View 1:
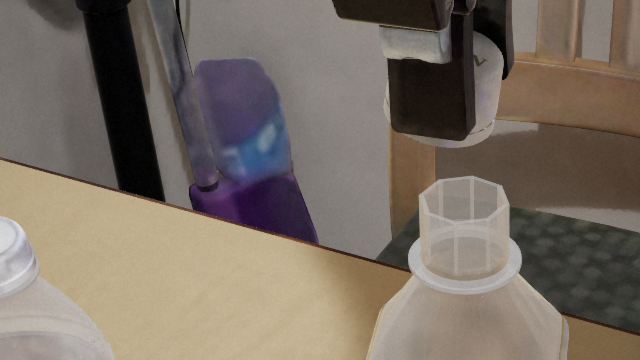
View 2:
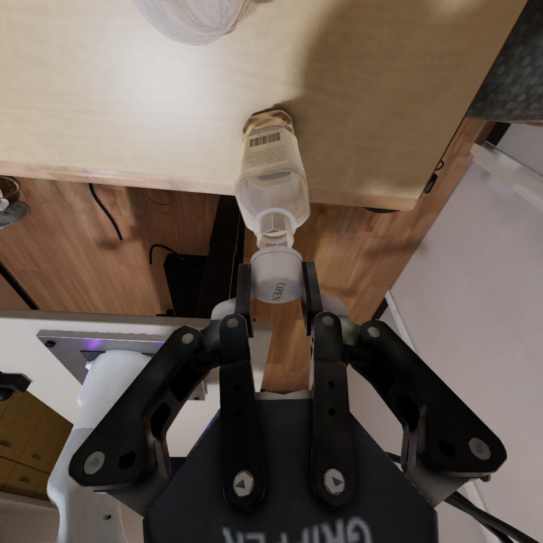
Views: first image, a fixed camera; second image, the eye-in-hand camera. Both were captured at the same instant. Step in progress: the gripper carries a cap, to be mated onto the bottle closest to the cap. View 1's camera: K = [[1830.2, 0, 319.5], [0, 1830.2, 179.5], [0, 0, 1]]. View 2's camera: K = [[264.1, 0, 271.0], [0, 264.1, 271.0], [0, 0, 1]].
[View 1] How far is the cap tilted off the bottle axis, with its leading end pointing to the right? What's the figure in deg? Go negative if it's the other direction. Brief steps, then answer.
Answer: Leading end at (438, 115)
10 mm back along its center line: (444, 84)
If it were straight, that would be at (437, 83)
The difference has a component of 6.9 px to the right
At about 3.68 px/mm, that's 6.9 / 3.68 = 1.9 mm
Its rear end leans asin(1.9 / 10) = 11° that way, so its leading end points to the left
Answer: -11

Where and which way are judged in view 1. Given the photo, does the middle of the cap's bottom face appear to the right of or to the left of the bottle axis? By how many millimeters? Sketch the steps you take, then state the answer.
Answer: Leading end at (438, 115), bottle at (463, 199)
Gap along the axis ≈ 26.4 mm
Pushed straight on, it lands at (440, 195)
Its miss has a component of 23.5 px to the left
Scale that way ≈ 3.55 px/mm
Offset = 23.5 / 3.55 = 6.6 mm
Answer: 6.6 mm left

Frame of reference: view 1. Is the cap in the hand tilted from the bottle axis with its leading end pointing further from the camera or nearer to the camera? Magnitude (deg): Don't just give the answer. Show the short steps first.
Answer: If it were straight, the cap would be seen about 60° from end-on
It's seen about 57° from end-on
Its rear end leans 60 - 57 = 3° nearer to the camera, so its leading end points further from the camera
Answer: 3° further

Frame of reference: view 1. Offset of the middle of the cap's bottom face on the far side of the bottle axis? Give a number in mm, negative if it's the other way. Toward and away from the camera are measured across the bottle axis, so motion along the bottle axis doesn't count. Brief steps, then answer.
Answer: View 1: leading end at (438, 115), bottle at (463, 199)
View 2: leading end at (276, 261), bottle at (275, 243)
Let g be the gap along the axis, d the offset away from view 1's camera, and s the offset to the right in view 1
s ≈ -6.6 mm
In view 1 it looks 23.4 mm out along the axis: 0.84 g + 0.54 d = 23.4
In view 2 it looks 0.2 mm across the axis (right is positive): 0.95 d + 0.31 s = 0.2
Solving: g = 26.3 mm, d = 2.4 mm
Answer: 2.4

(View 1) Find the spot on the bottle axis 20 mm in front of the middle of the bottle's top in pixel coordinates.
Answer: (462, 138)

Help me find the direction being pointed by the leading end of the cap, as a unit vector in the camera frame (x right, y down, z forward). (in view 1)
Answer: [-0.13, 0.81, 0.58]

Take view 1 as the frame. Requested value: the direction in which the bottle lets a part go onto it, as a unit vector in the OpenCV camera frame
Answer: [0.05, 0.85, 0.53]

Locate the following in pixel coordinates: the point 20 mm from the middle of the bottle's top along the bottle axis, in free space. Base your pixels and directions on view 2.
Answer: (276, 263)

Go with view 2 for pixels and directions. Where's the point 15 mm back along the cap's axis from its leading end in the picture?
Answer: (277, 283)

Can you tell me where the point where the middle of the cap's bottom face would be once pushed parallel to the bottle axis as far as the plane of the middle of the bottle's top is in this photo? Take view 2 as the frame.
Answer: (275, 235)
